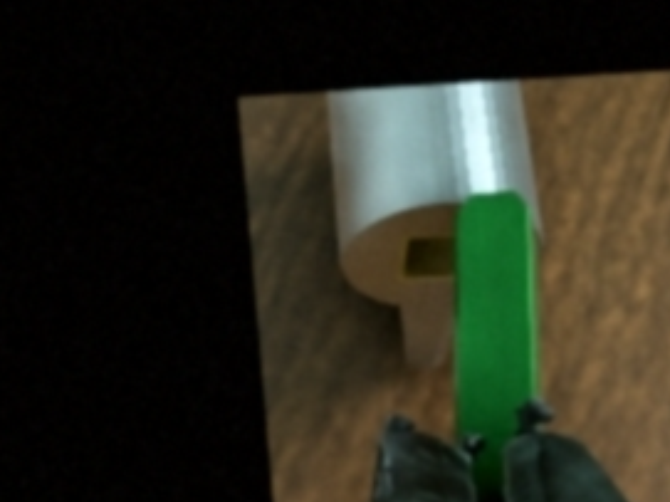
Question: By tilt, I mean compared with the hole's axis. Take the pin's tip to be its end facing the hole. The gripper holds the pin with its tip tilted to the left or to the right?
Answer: The tip is tilted to the right.
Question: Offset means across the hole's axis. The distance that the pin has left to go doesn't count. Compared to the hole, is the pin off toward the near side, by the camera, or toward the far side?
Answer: Toward the near side, 13 mm.
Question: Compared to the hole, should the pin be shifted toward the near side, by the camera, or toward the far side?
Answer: Toward the far side, 13 mm.
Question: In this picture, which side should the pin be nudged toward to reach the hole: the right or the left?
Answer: It should be nudged toward the left.
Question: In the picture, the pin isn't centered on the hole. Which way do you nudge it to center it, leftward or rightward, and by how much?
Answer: Leftward, 5 mm
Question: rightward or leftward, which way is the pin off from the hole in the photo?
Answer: rightward
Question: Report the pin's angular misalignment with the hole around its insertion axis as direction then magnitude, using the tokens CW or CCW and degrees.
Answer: CCW 14
